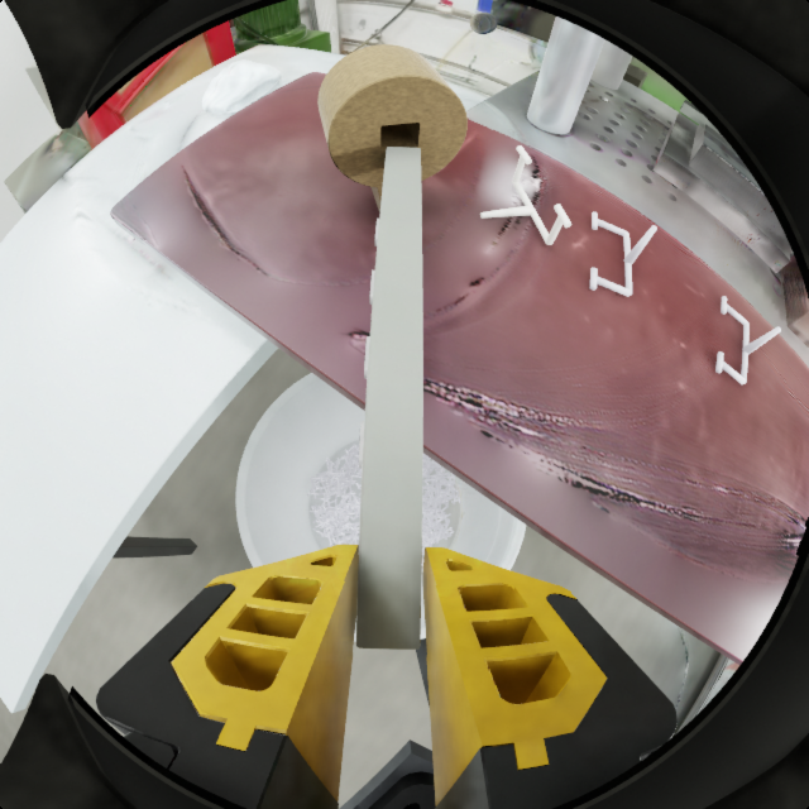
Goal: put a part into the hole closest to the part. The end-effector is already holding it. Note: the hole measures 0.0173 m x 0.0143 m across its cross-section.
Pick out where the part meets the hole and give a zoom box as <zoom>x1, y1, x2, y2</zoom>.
<zoom>340, 90, 470, 220</zoom>
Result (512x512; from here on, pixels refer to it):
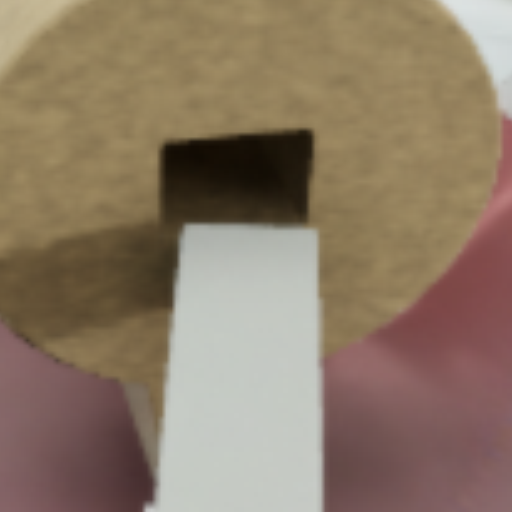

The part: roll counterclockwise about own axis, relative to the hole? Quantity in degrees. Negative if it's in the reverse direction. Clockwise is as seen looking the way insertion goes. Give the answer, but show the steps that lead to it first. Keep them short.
Across its leading end, its midline runs from (182, 263) to (314, 268)
Matched to the hole, that would run from (182, 263) to (314, 268)
So it's rolled about 0°
=> 0

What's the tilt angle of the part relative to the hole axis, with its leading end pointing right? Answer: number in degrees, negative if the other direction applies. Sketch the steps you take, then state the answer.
Leading end at (248, 265)
30 mm back along its center line: (242, 418)
If it were straight, that would be at (321, 427)
The difference has a component of 68.2 px left
At about 9.81 px/mm, that's 68.2 / 9.81 = 7.0 mm
Its back end leans asin(7.0 / 30) = 13° that way, so its leading end points right
=> +13

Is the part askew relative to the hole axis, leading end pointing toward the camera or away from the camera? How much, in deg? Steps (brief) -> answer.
Leading end at (248, 265)
30 mm back along its center line: (242, 418)
If it were straight, that would be at (321, 427)
The difference has a component of 31.0 px toward the camera
At about 6.82 px/mm, that's 31.0 / 6.82 = 4.5 mm
Its back end leans asin(4.5 / 30) = 9° that way, so its leading end points away from the camera
=> Away, 9°

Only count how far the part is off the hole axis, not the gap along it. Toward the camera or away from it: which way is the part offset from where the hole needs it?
Away

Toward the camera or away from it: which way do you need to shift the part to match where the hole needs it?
Toward

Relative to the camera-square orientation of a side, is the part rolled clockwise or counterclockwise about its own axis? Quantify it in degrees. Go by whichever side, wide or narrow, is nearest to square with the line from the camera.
0°

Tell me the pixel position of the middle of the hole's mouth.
(236, 185)

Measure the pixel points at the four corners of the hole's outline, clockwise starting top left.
(160, 142), (315, 128), (306, 227), (160, 243)

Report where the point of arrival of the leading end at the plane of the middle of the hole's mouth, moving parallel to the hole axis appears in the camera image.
(237, 241)
